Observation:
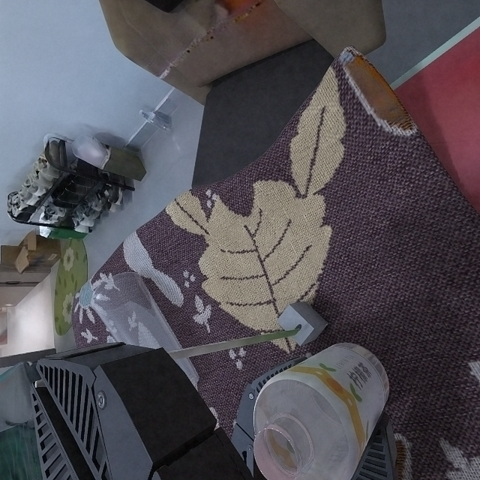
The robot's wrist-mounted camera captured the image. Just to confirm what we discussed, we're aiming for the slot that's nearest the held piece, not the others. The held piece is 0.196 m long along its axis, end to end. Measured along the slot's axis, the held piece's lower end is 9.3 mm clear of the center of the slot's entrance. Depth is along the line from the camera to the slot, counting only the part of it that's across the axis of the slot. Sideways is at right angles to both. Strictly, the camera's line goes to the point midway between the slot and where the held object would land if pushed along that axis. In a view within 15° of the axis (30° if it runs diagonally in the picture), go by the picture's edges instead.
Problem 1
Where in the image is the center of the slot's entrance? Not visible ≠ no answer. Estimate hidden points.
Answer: (297, 328)
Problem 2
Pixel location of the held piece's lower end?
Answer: (296, 332)
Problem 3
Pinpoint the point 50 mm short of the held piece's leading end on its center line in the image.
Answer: (262, 338)
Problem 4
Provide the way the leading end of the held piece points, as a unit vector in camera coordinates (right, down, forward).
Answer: [0.69, 0.13, 0.72]
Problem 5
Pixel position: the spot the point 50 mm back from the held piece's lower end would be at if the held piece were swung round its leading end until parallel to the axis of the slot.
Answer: (269, 342)
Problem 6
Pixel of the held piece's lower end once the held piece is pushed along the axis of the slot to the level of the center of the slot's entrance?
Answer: (301, 330)
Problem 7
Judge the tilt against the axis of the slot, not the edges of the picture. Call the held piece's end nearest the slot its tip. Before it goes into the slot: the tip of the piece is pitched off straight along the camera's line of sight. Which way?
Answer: Toward the lens
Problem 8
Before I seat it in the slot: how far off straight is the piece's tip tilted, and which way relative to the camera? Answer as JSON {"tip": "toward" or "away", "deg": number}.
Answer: {"tip": "toward", "deg": 6}
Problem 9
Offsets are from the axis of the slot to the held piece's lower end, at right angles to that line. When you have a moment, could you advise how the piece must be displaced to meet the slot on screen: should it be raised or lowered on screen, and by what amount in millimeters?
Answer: Raised, 2.5 mm
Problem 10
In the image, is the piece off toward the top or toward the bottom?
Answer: Bottom
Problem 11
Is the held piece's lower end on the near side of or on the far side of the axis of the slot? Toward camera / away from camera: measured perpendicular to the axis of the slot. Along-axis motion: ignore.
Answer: near side
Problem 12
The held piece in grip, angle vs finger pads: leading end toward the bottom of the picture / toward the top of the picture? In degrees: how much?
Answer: 0°
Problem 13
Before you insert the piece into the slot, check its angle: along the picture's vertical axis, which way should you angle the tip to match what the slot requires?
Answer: Up
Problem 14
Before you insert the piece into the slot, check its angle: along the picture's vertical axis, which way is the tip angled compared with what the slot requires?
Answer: Down
